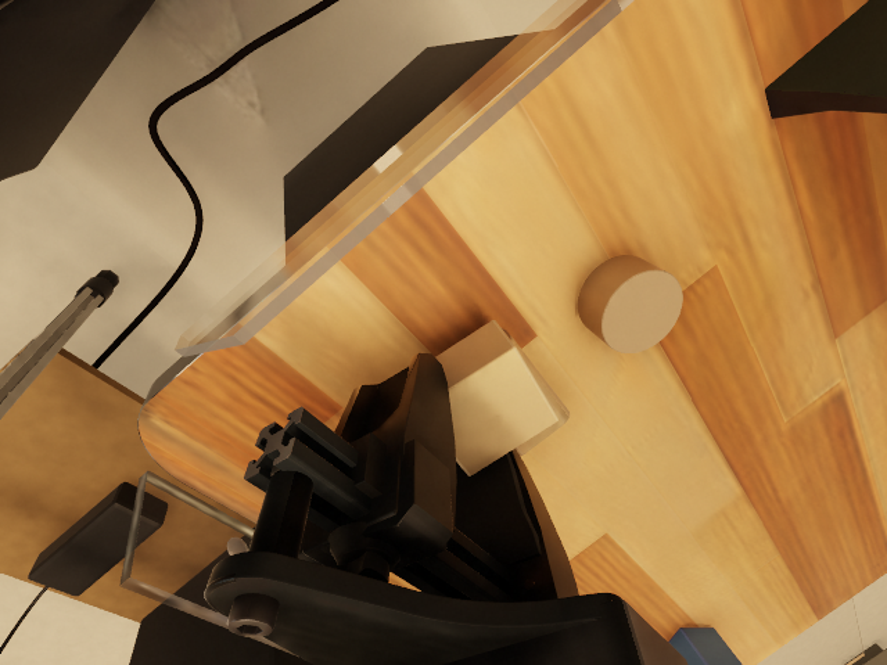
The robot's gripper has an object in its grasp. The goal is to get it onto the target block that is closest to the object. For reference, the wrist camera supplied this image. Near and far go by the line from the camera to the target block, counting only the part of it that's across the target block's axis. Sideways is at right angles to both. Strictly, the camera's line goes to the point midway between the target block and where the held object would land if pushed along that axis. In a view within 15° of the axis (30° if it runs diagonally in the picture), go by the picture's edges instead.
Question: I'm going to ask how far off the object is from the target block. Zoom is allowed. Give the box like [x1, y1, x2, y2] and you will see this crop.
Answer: [260, 220, 660, 620]
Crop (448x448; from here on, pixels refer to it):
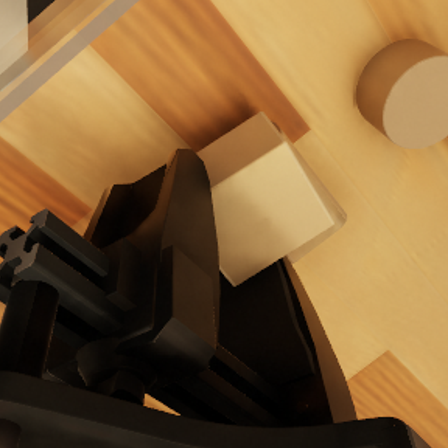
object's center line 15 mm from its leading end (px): [256, 215]
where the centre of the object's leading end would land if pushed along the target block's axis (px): [234, 175]
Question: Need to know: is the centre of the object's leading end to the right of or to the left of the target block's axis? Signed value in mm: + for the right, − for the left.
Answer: -7.1
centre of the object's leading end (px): [236, 180]
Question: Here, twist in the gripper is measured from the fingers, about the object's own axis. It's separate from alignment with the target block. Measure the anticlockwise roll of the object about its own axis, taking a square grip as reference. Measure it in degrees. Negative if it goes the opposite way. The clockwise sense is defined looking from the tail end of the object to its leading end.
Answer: -6
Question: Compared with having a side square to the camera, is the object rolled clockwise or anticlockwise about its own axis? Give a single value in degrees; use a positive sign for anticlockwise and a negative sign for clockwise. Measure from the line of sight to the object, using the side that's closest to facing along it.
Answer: 5
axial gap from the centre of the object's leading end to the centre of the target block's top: 2.1 mm
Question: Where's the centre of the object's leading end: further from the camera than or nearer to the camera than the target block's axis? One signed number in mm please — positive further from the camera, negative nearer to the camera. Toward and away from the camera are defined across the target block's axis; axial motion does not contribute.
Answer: -19.3
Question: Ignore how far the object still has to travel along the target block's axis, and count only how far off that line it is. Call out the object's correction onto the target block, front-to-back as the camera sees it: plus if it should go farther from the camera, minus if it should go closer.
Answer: +19.3 mm
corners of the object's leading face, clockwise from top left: [159, 175], [261, 109], [307, 184], [214, 243]
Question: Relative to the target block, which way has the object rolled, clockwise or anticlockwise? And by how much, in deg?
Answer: clockwise, 6°
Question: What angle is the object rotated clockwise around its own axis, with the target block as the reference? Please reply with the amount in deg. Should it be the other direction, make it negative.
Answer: 6
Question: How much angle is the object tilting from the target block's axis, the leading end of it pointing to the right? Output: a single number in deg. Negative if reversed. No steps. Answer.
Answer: 1
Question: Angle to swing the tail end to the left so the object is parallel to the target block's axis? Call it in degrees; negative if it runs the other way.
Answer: -1
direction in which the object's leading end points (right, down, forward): [-0.25, -0.45, 0.86]
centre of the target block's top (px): [287, 208]
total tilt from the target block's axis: 1°
